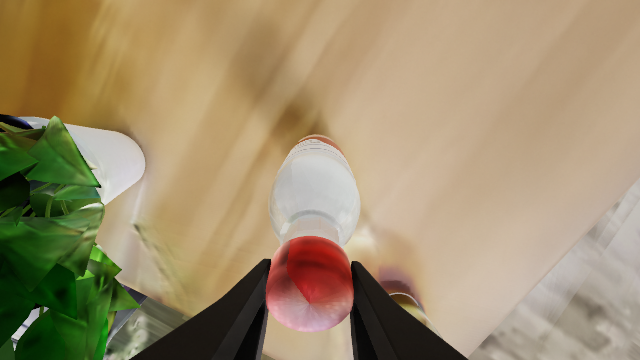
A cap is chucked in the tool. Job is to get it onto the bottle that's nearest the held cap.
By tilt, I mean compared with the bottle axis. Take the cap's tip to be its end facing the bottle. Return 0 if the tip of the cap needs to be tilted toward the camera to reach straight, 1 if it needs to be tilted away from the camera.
1
